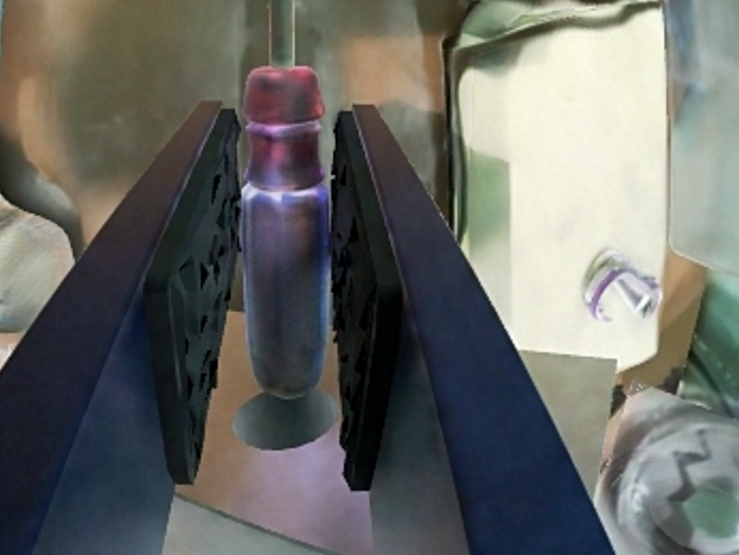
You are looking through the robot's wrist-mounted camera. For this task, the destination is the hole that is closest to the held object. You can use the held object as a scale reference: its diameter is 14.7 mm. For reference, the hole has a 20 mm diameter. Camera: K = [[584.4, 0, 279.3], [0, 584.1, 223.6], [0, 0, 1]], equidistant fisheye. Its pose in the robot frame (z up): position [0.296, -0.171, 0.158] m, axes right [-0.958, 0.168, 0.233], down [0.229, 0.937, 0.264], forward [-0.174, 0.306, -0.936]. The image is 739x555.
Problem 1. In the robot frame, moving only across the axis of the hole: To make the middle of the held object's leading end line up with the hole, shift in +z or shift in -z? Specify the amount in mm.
+z, 2.1 mm

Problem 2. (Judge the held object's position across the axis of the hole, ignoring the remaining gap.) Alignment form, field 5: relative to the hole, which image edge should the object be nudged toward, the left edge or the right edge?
Left edge

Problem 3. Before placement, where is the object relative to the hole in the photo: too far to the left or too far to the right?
It's too far to the right.

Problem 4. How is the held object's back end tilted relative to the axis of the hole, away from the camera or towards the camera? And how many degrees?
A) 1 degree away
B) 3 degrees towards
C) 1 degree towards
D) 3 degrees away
B

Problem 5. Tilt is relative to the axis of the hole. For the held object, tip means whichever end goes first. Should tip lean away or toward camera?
toward

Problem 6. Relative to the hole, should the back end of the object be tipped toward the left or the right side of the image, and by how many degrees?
Toward the left side, 8 degrees

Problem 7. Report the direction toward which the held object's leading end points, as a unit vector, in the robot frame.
[0.13, 0.99, -0.08]

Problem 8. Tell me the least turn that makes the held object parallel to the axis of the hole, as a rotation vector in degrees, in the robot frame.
[4, 0, 8]

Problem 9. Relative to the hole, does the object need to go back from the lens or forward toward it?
Forward toward the lens, 2.4 mm.

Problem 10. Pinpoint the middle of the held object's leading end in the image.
(288,382)

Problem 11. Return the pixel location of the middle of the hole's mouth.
(285,415)

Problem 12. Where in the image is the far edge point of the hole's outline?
(279,387)

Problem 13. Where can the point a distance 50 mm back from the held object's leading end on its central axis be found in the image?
(283,112)

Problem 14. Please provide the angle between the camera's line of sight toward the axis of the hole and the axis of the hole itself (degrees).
54 degrees

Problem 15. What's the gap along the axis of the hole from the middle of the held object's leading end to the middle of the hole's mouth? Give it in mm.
5.9 mm

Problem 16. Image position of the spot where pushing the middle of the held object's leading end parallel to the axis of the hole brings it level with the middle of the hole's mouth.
(293,406)
